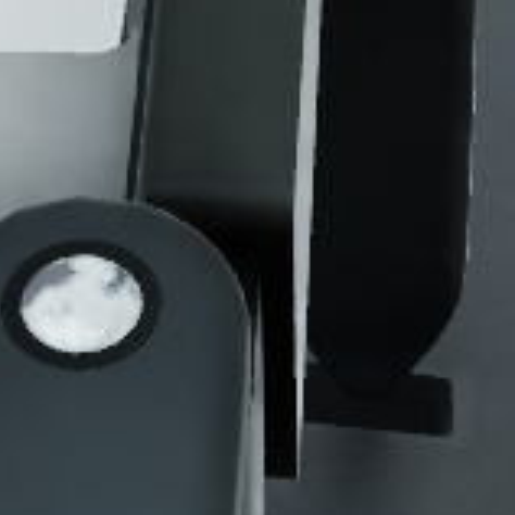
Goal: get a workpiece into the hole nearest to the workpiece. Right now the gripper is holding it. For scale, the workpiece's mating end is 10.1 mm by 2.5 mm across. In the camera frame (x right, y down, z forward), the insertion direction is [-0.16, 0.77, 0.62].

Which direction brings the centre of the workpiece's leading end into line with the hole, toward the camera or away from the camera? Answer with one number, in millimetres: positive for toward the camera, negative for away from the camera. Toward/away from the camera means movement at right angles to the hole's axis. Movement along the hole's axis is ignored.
-0.3

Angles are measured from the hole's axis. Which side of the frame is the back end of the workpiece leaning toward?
Left

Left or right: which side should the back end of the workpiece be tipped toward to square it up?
Right

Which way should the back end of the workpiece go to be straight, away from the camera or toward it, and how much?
Away from the camera, 31 degrees.

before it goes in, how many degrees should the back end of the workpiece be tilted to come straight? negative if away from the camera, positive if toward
-31°
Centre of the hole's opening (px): x=364, y=397
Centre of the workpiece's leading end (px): x=364, y=385
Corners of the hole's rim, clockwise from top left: x=276, y=357, x=452, y=376, x=453, y=437, x=272, y=418
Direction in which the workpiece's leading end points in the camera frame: [-0.07, 0.34, 0.94]
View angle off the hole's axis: 48 deg
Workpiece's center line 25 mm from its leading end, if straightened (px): x=406, y=154
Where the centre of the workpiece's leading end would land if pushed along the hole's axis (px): x=362, y=399
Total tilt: 31 deg
